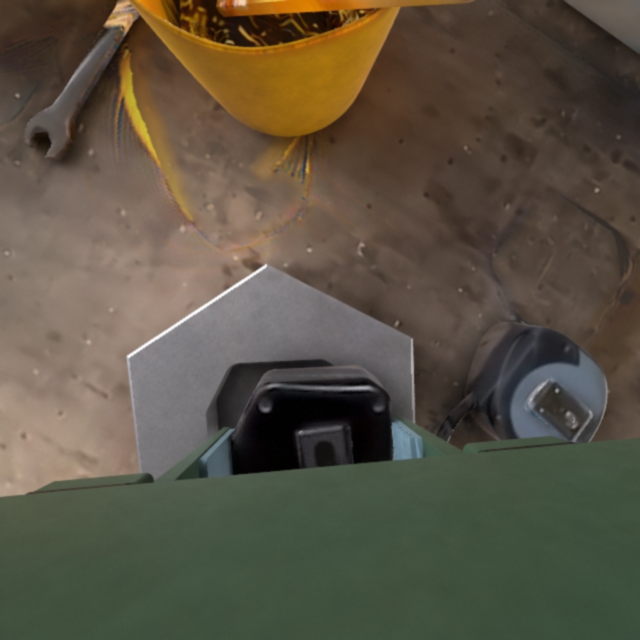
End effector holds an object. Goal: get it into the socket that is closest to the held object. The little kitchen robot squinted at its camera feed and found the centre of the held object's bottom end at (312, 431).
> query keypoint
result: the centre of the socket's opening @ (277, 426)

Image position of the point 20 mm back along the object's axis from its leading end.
(313, 449)

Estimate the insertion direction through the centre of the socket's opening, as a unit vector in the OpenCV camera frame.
[-0.05, -0.09, 0.99]

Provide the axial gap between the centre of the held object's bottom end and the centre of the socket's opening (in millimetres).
2

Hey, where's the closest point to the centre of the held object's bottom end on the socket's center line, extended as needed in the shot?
(277, 428)

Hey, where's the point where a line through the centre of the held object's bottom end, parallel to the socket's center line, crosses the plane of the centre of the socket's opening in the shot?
(312, 429)

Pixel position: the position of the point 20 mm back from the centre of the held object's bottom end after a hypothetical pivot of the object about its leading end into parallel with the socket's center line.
(313, 449)

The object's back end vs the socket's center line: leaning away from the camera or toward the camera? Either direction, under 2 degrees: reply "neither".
neither

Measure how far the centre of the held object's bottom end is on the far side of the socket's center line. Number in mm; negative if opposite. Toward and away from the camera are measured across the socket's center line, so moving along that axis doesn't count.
1
